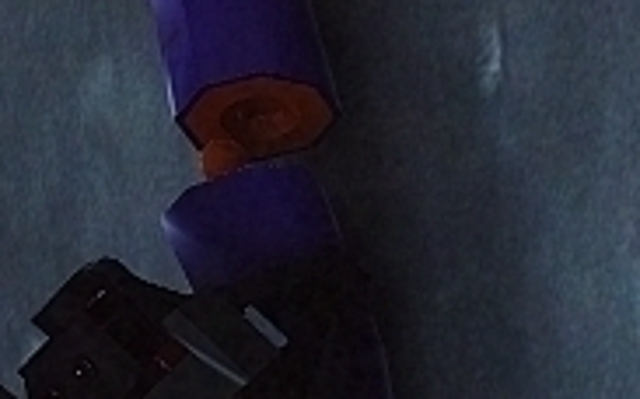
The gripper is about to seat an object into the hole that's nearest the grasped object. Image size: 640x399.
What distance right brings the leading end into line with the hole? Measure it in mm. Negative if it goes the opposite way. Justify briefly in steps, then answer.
Leading end at x=216, y=143, hole at x=259, y=117
Gap along the axis ≈ 3.3 mm
Pushed straight in, it lands at x=213, y=131
Its miss has a component of 48.0 px left
Scale that way ≈ 4.65 px/mm
Offset = 48.0 / 4.65 = 10.3 mm
So: 10.3
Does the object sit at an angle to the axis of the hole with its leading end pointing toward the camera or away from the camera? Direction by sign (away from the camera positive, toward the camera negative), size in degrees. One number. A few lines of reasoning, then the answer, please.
Leading end at x=216, y=143
20 mm back along its center line: x=250, y=220
If it were straight, that would be at x=235, y=217
The difference has a component of 7.0 px away from the camera
At about 2.36 px/mm, that's 7.0 / 2.36 = 3.0 mm
Its back end leans asin(3.0 / 20) = 9° that way, so its leading end points toward the camera
So: -9
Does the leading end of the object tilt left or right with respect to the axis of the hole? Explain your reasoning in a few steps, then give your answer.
Leading end at x=216, y=143
20 mm back along its center line: x=250, y=220
If it were straight, that would be at x=235, y=217
The difference has a component of 14.0 px right
At about 4.69 px/mm, that's 14.0 / 4.69 = 3.0 mm
Its back end leans asin(3.0 / 20) = 9° that way, so its leading end points left
So: left
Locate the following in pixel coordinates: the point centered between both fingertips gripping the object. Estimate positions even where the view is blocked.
x=318, y=297
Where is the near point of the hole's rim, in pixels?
x=255, y=96
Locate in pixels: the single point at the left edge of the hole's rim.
x=221, y=122
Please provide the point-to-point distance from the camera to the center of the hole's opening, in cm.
58.7 cm
